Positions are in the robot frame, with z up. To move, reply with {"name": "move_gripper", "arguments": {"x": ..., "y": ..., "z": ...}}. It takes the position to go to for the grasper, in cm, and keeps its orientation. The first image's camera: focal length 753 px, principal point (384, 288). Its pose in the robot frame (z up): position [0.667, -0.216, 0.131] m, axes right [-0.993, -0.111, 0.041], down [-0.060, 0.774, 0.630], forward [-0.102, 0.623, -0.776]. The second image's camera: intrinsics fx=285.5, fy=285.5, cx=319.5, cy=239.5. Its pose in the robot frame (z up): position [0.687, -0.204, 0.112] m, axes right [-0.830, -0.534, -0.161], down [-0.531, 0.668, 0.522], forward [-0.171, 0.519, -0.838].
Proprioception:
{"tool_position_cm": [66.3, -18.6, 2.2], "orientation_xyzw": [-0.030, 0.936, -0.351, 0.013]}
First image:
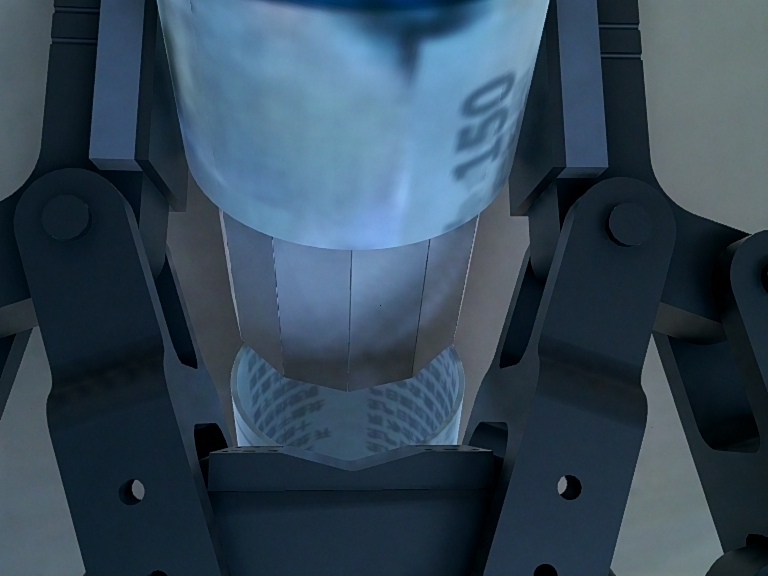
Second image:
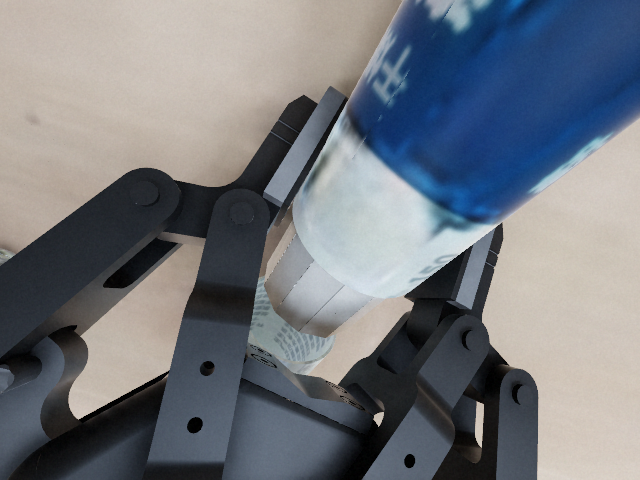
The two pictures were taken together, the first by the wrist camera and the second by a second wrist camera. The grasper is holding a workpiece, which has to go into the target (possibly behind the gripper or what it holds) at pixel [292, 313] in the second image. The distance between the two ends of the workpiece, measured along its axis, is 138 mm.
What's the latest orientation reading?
[-0.030, 0.936, -0.351, 0.013]

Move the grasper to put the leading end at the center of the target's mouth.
{"name": "move_gripper", "arguments": {"x": 66.1, "y": -16.3, "z": 1.9}}
